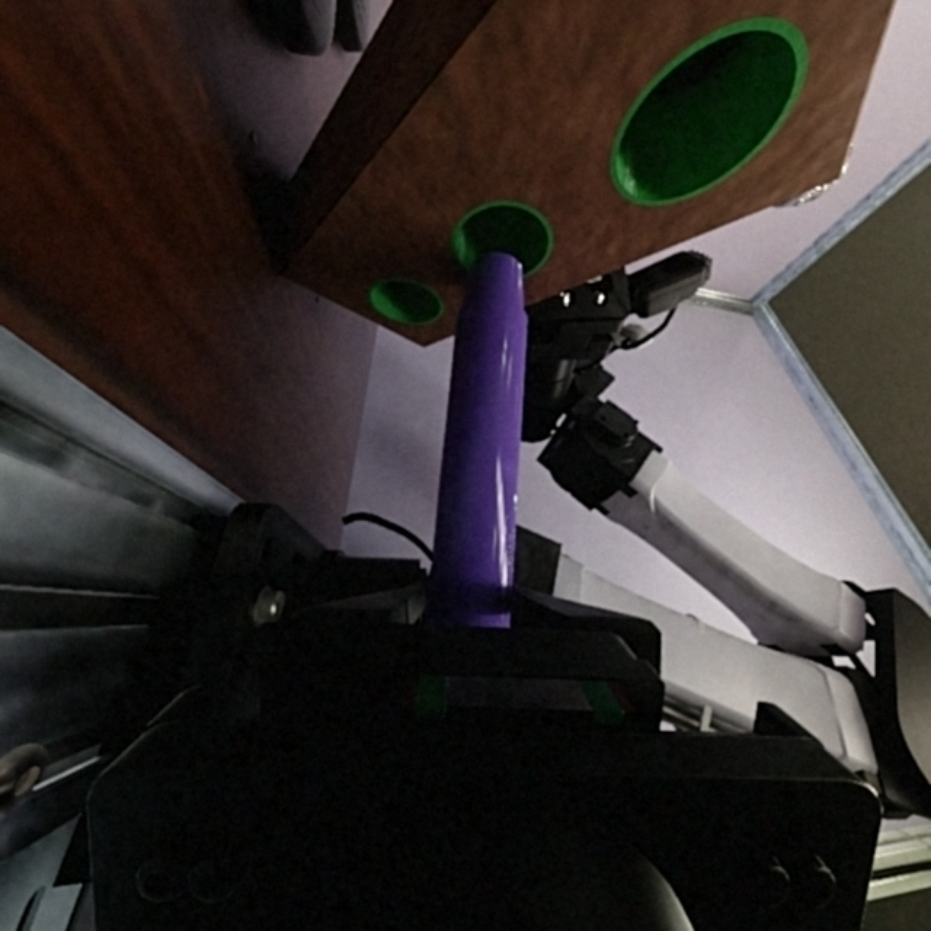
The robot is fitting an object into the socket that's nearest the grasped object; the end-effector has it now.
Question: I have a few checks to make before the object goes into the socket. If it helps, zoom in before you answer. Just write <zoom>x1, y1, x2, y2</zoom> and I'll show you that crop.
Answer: <zoom>350, 160, 740, 550</zoom>
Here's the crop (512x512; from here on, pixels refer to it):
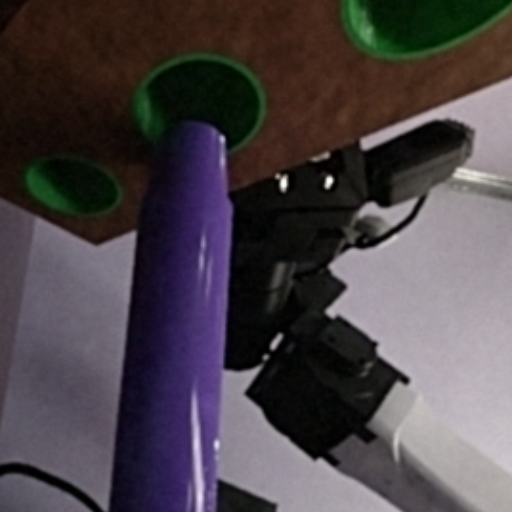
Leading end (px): (190, 146)
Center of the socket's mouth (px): (197, 116)
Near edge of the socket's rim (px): (201, 60)
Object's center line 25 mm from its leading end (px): (184, 216)
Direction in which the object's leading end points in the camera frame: [0.08, -0.99, 0.07]
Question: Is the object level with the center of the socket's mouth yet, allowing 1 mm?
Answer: Yes
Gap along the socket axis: 1 mm
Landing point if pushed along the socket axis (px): (190, 143)
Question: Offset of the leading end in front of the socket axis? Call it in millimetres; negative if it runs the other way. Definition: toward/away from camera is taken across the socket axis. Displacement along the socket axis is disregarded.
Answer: -12
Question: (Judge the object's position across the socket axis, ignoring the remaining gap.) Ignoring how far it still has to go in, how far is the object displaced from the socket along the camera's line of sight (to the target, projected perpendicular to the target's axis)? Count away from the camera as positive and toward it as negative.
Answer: +12 mm
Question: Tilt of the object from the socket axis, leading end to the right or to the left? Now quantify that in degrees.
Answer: 1 deg right
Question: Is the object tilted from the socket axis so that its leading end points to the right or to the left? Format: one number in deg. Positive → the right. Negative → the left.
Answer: 1
